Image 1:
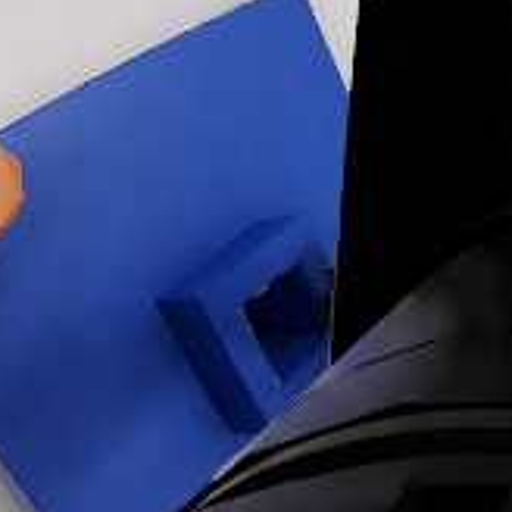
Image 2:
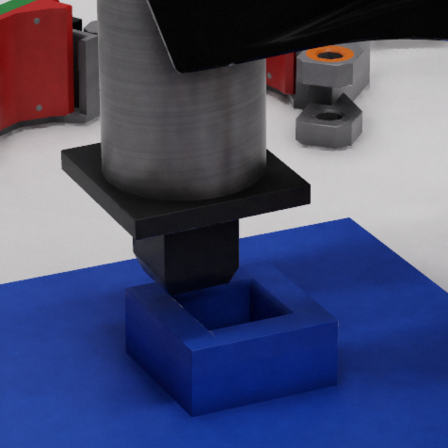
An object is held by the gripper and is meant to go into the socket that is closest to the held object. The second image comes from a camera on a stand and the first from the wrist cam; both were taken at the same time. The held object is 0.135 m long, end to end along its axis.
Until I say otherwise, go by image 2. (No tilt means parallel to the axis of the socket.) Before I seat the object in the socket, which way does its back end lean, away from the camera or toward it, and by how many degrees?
Toward the camera, by 2 degrees.
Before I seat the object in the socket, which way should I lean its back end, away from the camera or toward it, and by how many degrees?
Away from the camera, by 2 degrees.
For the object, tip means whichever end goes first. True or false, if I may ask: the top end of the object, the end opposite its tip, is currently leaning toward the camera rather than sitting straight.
True
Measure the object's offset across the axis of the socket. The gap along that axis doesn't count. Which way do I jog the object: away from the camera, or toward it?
away
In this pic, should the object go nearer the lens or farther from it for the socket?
Farther
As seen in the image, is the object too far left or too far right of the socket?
Too far left
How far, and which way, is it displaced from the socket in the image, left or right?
11 mm left
